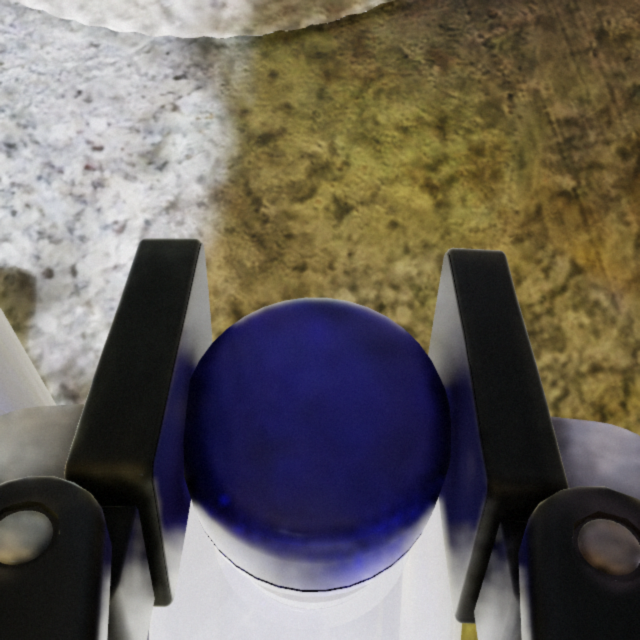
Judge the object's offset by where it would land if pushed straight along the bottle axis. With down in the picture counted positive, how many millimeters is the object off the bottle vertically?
-3 mm
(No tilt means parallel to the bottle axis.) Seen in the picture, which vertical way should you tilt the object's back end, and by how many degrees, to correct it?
Down, 8°
